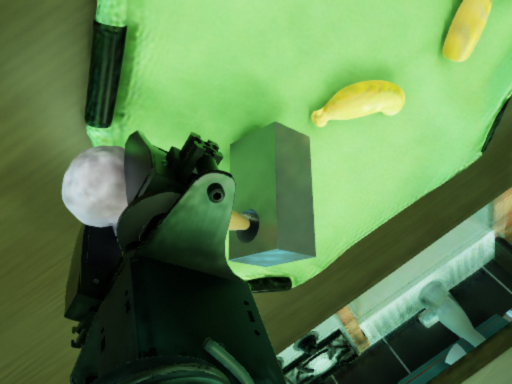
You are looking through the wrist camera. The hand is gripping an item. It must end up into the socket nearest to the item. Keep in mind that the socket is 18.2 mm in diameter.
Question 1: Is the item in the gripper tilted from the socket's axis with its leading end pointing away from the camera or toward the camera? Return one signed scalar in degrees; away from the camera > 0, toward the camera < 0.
-4.4
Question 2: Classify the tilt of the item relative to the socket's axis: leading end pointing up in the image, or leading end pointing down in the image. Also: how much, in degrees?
down, 1.4°
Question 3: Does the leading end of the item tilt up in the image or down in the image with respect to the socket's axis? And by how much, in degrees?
down, 1.4°
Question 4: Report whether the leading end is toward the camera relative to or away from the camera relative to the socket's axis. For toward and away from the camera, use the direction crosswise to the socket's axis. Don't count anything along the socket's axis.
toward
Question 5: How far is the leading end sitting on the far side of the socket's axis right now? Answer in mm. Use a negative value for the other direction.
-3.6
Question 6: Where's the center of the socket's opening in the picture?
(247, 226)
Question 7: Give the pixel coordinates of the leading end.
(248, 224)
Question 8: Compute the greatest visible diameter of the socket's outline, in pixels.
35 px
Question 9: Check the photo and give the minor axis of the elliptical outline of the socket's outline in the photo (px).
22 px
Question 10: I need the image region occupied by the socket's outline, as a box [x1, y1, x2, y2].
[236, 209, 259, 243]
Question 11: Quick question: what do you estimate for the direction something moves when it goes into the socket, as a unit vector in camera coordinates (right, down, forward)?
[0.74, 0.22, 0.64]
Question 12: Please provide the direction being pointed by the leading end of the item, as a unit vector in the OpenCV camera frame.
[0.78, 0.25, 0.58]
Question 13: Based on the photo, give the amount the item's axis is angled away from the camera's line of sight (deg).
54.5°
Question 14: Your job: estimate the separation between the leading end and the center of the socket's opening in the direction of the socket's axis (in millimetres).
2.5 mm
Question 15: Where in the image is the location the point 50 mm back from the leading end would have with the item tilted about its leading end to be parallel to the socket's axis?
(164, 205)
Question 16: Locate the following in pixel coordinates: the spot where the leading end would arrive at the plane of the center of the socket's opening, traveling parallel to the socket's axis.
(252, 225)
